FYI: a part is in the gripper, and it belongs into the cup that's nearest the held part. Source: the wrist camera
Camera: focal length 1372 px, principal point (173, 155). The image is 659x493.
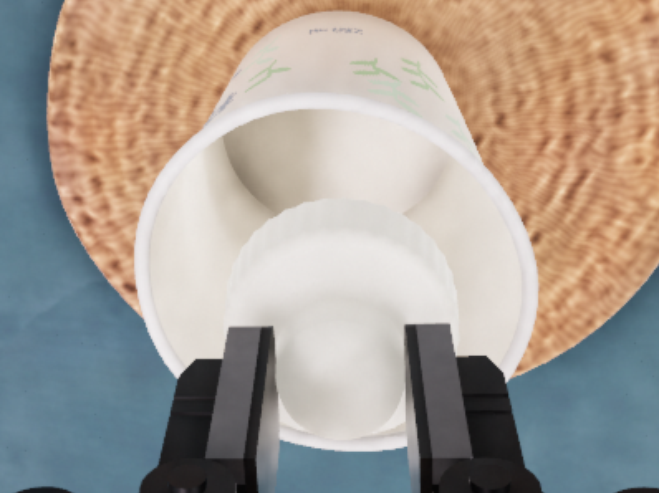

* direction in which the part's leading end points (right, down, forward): [0.12, -0.34, 0.93]

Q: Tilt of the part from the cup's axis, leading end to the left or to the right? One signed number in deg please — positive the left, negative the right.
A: +1
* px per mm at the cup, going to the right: 5.6
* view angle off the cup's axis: 29°
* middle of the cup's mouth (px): (335, 285)

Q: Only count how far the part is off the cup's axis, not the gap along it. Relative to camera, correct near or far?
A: Far

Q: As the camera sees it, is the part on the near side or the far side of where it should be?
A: the near side

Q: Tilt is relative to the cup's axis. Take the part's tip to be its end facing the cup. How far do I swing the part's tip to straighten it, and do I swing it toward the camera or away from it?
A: 3°, toward the camera

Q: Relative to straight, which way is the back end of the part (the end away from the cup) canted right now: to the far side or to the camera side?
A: Camera side
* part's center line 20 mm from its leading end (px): (340, 359)
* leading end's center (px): (340, 302)
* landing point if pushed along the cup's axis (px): (341, 263)
